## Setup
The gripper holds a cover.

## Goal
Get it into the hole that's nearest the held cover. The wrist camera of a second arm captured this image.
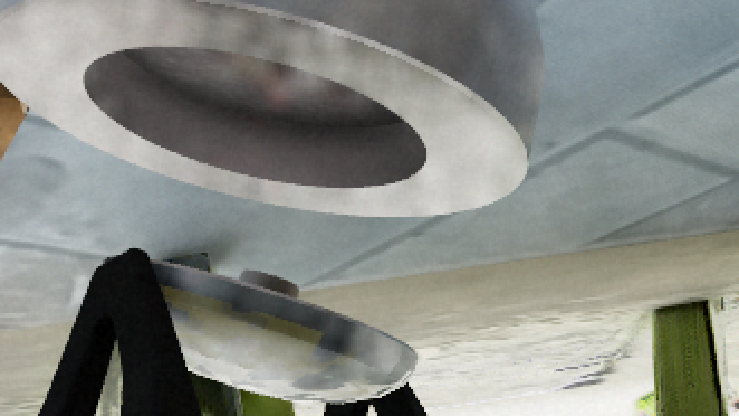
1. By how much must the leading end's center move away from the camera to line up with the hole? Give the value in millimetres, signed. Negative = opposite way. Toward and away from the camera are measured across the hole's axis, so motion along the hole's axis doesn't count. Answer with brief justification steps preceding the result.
Leading end at (271, 278), hole at (255, 125)
Gap along the axis ≈ 30.0 mm
Pushed straight in, it lands at (298, 158)
Its miss has a component of 21.9 px away from the camera
Scale that way ≈ 1.39 px/mm
Offset = 21.9 / 1.39 = 15.8 mm
Final answer: -15.8
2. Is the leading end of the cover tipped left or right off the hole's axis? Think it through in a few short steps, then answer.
Leading end at (271, 278)
20 mm back along its center line: (246, 360)
If it were straight, that would be at (252, 361)
The difference has a component of 6.4 px left
At about 4.32 px/mm, that's 6.4 / 4.32 = 1.5 mm
Its rear end leans asin(1.5 / 20) = 4° that way, so its leading end points right
Final answer: Right
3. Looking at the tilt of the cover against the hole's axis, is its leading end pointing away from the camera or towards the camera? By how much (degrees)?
5 deg towards
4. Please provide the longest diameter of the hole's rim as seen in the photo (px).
353
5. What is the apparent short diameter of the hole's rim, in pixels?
116
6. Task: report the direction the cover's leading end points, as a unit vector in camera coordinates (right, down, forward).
[0.29, -0.95, 0.08]
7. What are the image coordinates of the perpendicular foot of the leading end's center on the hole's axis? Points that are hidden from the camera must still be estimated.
(225, 251)
